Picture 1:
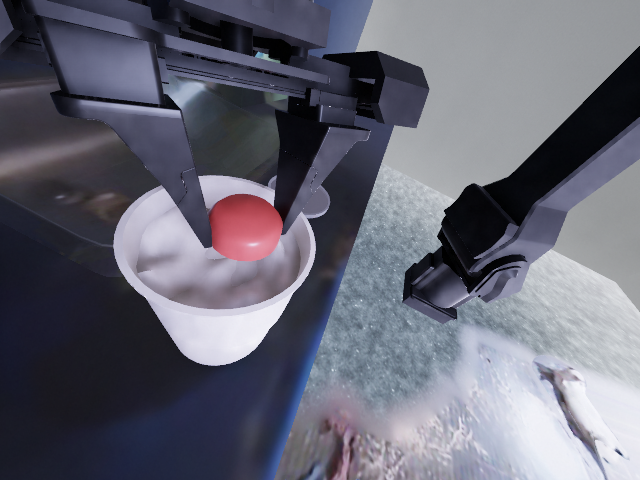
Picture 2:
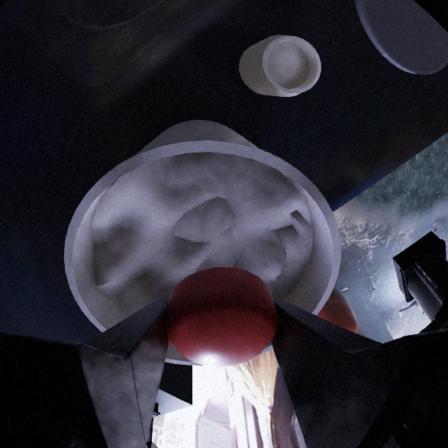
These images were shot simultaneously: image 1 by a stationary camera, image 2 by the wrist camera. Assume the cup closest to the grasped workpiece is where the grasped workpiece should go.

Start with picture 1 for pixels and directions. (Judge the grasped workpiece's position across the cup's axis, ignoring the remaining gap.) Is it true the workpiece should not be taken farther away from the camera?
No

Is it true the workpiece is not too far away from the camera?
Yes

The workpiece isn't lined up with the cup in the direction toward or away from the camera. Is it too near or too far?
Too near

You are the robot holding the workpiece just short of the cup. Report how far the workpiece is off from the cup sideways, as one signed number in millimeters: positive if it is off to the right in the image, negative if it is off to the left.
+8.6 mm

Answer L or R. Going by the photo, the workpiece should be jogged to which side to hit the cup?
L

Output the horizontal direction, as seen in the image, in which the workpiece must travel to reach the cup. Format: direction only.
left
